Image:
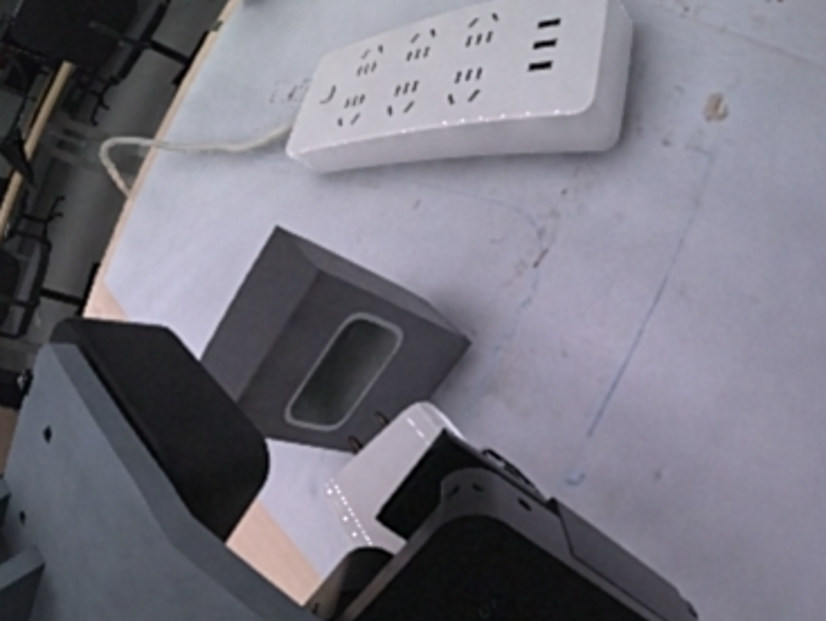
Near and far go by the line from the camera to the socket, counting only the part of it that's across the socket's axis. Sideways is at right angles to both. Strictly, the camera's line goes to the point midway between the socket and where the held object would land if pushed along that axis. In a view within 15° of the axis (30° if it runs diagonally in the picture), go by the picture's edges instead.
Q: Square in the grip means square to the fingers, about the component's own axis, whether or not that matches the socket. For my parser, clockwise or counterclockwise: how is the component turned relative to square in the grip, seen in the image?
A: clockwise
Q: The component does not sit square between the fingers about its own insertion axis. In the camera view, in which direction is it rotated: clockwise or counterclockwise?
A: Clockwise
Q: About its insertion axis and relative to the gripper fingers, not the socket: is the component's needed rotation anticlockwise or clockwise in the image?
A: anticlockwise
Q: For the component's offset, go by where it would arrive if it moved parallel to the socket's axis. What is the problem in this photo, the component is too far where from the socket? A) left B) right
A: A
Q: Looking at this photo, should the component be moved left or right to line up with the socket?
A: It should be moved right.
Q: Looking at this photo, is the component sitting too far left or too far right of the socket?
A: It's sitting too far left.
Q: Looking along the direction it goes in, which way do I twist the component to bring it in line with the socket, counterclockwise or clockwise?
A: Twist it 15° counterclockwise.
